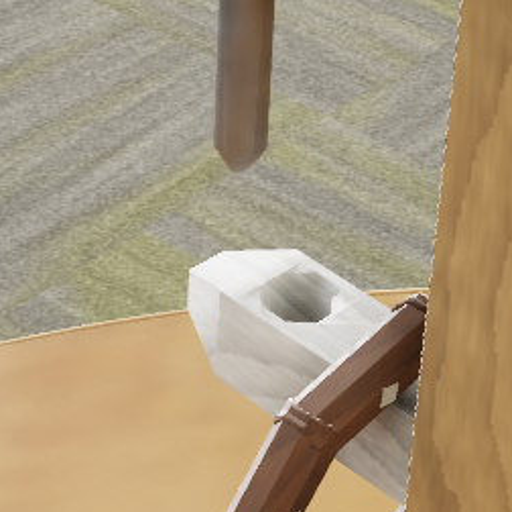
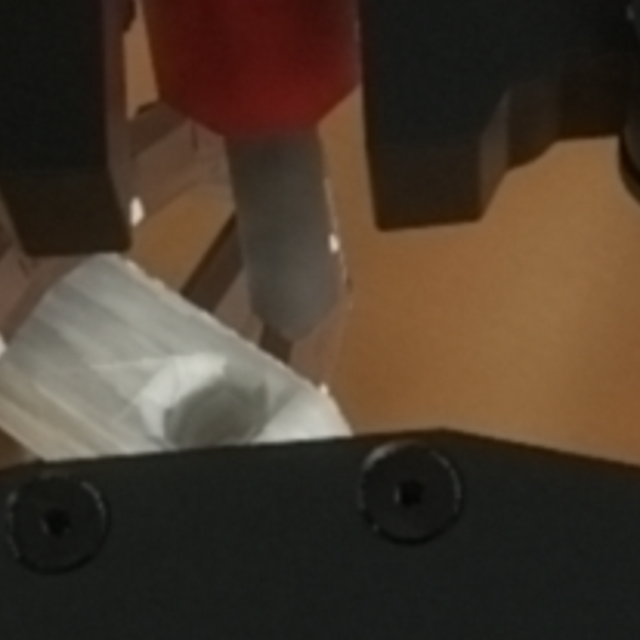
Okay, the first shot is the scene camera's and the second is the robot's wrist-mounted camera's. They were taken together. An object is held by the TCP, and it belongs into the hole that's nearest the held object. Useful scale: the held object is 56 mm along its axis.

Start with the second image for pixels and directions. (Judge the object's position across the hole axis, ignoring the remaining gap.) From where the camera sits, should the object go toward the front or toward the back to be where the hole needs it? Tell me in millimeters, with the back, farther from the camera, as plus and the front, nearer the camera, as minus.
+4.5 mm
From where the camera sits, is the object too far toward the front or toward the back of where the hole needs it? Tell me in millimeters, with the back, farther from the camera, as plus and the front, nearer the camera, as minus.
-4.5 mm
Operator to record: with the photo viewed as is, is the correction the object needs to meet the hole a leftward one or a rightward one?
Leftward
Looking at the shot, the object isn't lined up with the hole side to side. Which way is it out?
Right
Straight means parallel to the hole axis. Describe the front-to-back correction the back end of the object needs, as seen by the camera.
Leaning toward the camera
